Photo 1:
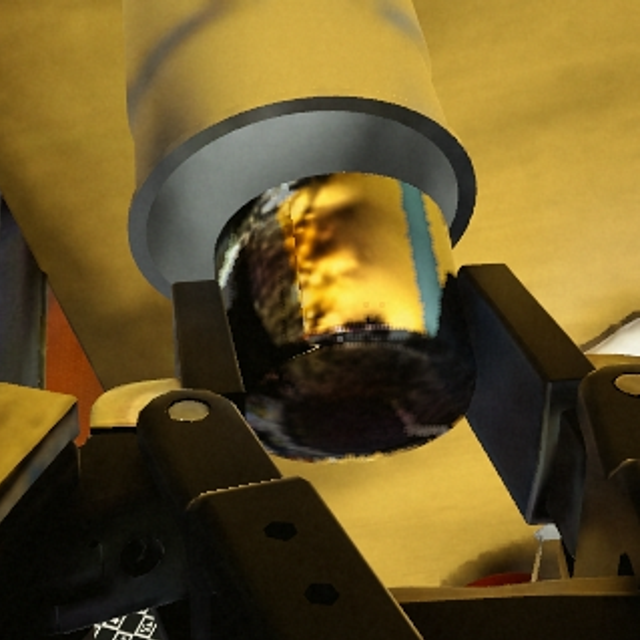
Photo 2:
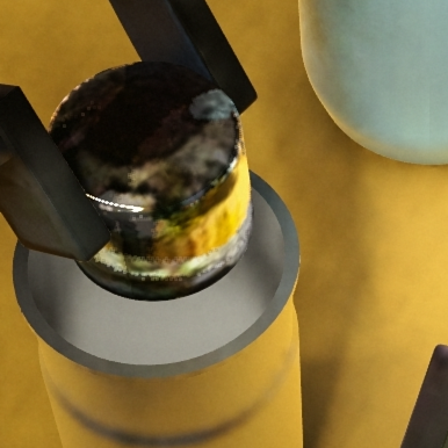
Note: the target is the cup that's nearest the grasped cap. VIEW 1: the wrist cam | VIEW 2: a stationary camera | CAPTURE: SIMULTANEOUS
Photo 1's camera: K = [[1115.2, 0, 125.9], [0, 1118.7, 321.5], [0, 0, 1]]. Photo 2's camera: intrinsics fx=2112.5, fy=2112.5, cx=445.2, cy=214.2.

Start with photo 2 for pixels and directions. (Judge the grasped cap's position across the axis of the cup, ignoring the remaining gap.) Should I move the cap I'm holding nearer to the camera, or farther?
I should move it nearer.

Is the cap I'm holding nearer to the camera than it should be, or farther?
It's farther than it should be.

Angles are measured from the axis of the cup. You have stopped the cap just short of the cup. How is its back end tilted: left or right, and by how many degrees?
Left, 2°

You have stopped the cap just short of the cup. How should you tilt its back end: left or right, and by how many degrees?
Right, 2°

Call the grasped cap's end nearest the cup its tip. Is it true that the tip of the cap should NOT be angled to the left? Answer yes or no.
no

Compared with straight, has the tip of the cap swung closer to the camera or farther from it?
farther

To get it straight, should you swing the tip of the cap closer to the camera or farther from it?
closer

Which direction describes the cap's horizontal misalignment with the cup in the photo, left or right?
Right

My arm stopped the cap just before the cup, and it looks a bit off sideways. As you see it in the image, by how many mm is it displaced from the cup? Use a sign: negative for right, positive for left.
-2.0 mm

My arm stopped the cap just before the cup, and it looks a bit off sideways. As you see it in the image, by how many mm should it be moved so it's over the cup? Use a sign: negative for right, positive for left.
+2.0 mm
